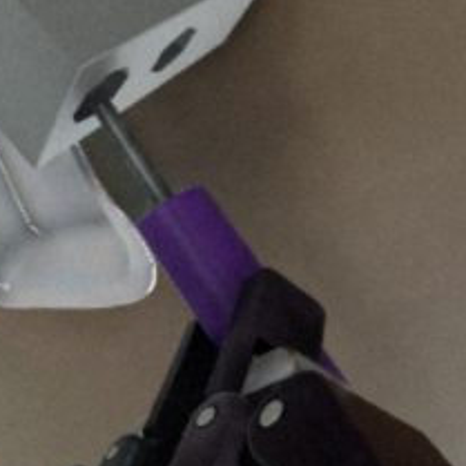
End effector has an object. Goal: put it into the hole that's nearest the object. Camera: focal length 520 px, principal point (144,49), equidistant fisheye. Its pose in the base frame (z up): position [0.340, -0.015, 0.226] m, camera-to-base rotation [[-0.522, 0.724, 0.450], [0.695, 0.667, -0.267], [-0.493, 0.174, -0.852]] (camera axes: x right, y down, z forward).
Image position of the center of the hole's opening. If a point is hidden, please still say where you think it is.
(101,95)
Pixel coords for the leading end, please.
(101,105)
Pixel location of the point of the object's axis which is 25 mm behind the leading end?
(147,175)
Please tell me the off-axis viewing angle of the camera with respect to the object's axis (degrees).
63
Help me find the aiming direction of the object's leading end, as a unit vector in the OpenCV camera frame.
[-0.53, -0.70, 0.49]
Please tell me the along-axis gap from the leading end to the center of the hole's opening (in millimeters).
4
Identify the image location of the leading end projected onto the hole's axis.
(110,105)
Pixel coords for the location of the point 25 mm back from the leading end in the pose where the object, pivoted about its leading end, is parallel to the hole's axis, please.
(163,167)
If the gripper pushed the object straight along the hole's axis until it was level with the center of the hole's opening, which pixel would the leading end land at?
(91,95)
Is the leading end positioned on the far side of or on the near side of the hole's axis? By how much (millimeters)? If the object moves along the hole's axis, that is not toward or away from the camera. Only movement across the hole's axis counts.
Hard to tell from this view: probably between 15 mm to the near side and 3 mm to the near side. A closer look or another angle would help.
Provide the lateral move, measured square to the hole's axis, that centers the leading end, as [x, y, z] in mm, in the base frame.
[2.9, 0.0, -7.5]
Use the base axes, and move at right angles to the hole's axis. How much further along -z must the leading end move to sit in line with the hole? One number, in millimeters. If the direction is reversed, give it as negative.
7
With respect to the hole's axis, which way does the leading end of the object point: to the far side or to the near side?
Far side
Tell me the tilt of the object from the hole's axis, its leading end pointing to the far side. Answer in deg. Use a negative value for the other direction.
13
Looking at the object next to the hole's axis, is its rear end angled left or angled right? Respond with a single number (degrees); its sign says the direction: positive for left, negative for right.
10
